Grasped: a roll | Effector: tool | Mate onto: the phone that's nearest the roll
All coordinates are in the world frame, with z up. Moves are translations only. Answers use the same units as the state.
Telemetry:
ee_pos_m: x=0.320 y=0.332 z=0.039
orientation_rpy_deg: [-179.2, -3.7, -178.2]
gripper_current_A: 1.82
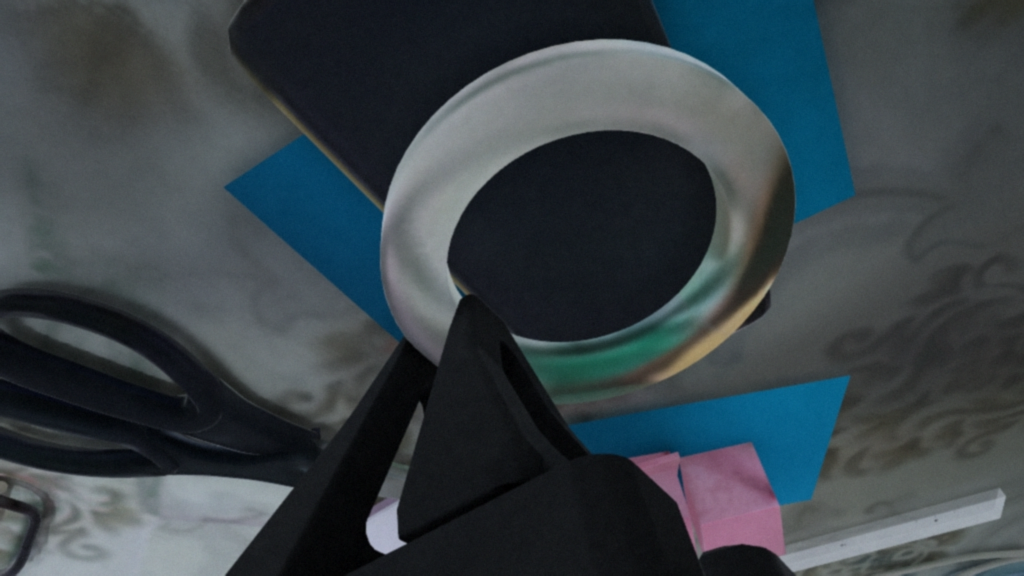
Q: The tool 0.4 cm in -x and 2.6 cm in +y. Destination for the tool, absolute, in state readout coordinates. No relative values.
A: x=0.316 y=0.358 z=0.039
